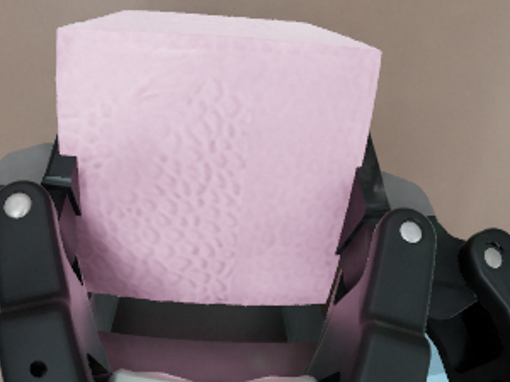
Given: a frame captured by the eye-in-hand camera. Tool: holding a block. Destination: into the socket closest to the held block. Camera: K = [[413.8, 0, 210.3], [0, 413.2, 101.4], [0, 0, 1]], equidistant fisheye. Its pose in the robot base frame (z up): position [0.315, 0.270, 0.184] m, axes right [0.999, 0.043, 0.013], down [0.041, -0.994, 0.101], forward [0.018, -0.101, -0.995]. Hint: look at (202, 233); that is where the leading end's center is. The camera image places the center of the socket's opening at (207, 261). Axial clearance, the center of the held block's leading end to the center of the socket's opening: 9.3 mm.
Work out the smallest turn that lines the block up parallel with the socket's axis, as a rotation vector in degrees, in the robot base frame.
[3, 0, -1]
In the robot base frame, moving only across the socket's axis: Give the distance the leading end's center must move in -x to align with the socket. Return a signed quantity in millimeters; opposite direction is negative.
-3
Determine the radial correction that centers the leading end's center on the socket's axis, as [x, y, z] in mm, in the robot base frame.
[2.5, -0.4, 1.5]
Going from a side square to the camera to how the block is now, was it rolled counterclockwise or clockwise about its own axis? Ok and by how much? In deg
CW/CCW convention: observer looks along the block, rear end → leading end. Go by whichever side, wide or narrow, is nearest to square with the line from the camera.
Counterclockwise, 1.2°
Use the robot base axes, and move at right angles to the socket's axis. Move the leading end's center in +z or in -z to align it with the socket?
+z
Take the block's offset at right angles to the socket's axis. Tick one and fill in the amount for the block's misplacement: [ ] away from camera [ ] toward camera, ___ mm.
Away from camera, 1 mm
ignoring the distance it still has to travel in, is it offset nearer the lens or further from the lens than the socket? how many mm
further from the lens, 1 mm
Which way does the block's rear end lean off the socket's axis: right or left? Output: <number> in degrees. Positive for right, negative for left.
-1.3
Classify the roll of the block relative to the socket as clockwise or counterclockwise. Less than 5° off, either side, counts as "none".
none
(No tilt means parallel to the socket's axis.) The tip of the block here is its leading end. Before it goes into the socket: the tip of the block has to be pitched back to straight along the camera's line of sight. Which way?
Away from the lens
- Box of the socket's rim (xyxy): [80, 198, 330, 342]
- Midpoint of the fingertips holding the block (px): (212, 90)
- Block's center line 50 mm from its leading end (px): (213, 63)
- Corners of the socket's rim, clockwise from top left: (125, 198), (291, 210), (330, 342), (80, 327)
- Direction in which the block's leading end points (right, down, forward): [-0.07, 0.96, 0.26]
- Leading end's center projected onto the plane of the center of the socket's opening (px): (199, 257)
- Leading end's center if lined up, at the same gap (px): (210, 237)
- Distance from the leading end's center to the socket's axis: 3 mm
